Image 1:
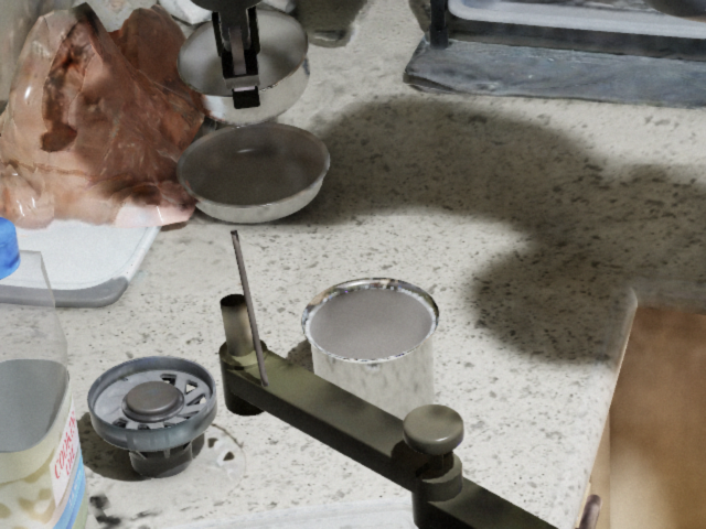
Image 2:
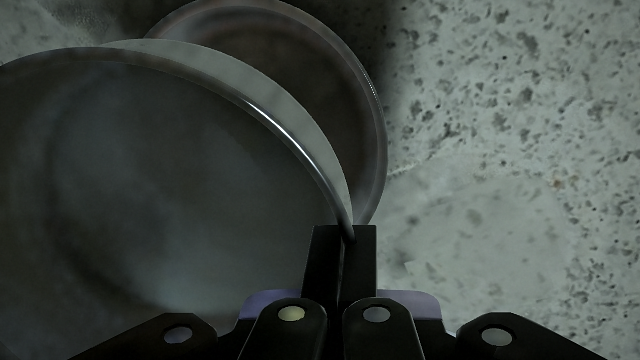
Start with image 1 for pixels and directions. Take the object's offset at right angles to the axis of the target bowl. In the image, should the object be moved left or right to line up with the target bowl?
Left

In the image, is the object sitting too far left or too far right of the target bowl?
Right

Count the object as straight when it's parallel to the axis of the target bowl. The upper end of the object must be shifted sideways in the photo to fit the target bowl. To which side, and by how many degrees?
Right, 7°

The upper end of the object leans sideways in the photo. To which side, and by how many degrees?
Left, 7°

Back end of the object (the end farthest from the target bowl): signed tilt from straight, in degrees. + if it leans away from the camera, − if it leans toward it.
-8°

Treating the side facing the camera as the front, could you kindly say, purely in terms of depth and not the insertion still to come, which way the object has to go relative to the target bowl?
Toward the back

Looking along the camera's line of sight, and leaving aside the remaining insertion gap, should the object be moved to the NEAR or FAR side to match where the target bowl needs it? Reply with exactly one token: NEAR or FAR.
FAR

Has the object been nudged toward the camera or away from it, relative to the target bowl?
Toward it
